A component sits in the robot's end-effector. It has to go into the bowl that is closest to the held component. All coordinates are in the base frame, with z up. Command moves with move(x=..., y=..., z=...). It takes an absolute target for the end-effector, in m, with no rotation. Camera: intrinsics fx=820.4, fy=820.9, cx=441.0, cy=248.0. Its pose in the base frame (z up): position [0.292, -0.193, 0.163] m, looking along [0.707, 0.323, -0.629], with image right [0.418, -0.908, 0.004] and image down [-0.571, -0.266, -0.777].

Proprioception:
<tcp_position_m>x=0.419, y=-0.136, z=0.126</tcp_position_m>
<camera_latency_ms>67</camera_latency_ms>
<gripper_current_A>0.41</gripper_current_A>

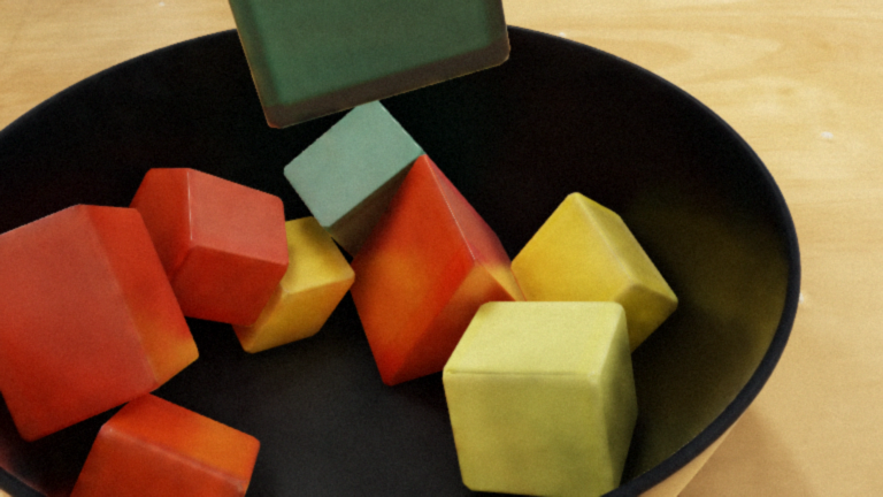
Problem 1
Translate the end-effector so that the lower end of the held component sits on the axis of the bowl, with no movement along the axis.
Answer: move(x=0.427, y=-0.127, z=0.126)
